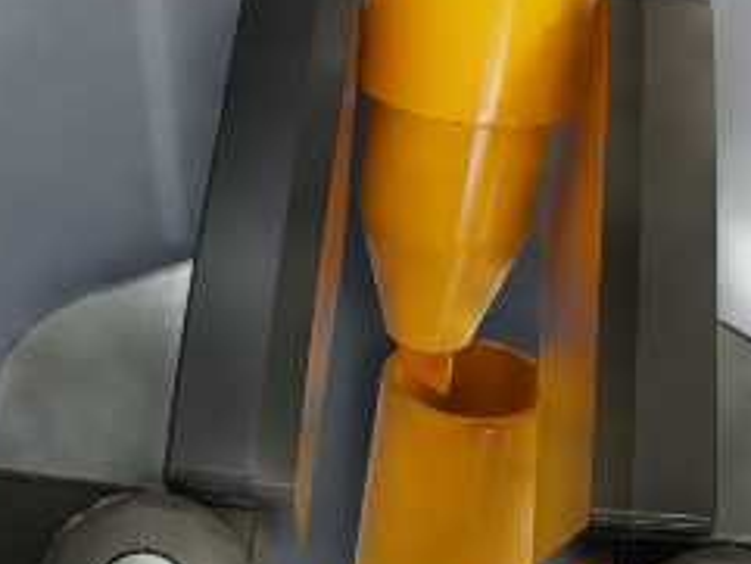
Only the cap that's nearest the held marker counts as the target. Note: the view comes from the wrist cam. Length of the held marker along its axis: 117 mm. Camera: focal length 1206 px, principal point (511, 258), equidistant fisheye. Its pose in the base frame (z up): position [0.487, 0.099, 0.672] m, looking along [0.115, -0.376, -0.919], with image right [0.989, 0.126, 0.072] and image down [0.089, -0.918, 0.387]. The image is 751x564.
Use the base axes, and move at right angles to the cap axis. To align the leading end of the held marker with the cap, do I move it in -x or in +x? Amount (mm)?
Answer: +x, 4.2 mm

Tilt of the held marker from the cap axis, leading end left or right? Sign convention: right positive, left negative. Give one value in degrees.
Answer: -2

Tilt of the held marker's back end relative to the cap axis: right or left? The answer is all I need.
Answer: Right

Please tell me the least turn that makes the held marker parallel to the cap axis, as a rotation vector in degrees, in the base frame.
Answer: [0, 0, 2]

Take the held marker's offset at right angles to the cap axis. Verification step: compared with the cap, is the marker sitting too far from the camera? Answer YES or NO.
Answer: NO

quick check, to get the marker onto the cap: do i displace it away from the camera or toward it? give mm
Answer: away from the camera, 6.3 mm

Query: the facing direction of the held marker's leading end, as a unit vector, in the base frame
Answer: [-0.03, -1.00, -0.03]

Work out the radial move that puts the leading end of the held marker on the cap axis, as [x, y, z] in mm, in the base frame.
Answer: [4.2, 0.2, -6.0]

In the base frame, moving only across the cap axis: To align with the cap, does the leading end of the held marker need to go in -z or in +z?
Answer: -z

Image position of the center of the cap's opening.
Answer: (470, 377)

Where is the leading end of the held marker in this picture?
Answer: (427, 386)

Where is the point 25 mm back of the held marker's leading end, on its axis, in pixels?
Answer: (469, 106)

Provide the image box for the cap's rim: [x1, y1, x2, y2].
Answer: [395, 341, 545, 417]

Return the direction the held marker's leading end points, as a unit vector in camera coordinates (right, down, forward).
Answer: [-0.16, 0.90, 0.40]

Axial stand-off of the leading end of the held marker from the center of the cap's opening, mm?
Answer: 2.2 mm

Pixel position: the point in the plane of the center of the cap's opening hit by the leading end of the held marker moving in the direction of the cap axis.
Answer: (424, 408)

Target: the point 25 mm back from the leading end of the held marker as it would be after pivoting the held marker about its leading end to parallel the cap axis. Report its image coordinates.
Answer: (460, 104)
